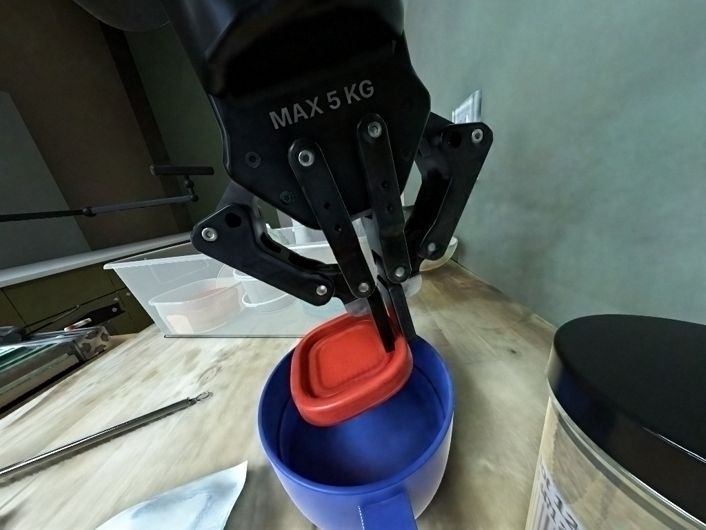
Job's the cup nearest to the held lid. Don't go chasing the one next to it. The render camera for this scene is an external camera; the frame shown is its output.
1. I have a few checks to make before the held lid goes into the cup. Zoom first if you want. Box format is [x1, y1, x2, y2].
[210, 160, 580, 530]
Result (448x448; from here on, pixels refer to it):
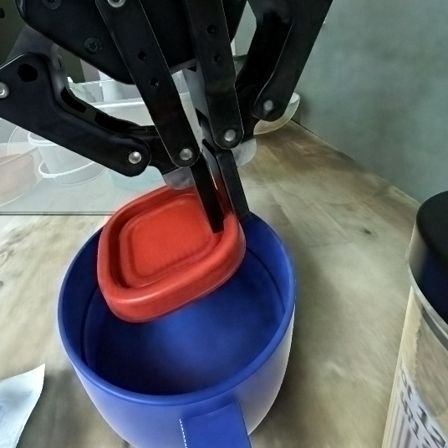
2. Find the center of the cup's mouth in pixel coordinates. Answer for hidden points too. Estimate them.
(173, 257)
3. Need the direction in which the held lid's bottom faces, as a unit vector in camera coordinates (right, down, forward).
[0.33, 0.88, 0.34]
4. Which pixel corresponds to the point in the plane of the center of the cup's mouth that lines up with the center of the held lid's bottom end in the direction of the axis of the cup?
(173, 249)
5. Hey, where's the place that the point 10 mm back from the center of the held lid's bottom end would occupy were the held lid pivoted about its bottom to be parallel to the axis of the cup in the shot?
(168, 220)
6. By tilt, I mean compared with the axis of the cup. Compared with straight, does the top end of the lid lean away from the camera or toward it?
toward
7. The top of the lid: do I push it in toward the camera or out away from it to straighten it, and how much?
Out away from the camera, 2 degrees
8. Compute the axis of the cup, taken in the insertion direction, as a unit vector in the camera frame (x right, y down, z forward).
[0.14, 0.94, 0.30]
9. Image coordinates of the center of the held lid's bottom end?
(171, 237)
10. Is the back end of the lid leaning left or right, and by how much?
Left, 12°
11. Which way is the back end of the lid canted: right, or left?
It's canted left.
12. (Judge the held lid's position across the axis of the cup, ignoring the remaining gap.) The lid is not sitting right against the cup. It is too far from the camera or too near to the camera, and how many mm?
Too far from the camera, by 5.2 mm.
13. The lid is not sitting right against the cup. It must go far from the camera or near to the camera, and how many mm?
Near to the camera, by 5.2 mm.
